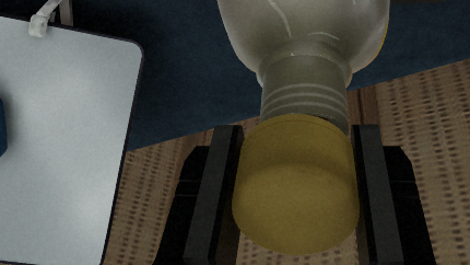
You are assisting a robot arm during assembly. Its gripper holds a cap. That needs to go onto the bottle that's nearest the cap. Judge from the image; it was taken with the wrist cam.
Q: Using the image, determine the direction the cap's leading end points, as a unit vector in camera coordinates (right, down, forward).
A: [0.06, -0.47, 0.88]
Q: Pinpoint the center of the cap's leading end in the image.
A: (297, 158)
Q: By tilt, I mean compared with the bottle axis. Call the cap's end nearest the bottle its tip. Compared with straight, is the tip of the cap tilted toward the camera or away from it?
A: The tip is tilted 19° away from the camera.
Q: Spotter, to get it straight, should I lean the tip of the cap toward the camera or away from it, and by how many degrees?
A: Toward the camera, 19°
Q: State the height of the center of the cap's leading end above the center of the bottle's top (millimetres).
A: 7.8
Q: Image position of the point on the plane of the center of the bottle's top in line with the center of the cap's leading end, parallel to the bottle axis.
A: (297, 132)
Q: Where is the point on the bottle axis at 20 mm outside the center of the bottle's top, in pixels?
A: (303, 206)
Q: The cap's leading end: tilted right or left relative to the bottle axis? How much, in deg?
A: 1 degree right
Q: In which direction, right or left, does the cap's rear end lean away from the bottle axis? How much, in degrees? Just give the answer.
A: 1 degree left
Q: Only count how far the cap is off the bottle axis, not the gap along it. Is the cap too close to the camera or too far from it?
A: Too close
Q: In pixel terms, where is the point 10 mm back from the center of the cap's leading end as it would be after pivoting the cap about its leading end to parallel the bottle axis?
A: (296, 194)
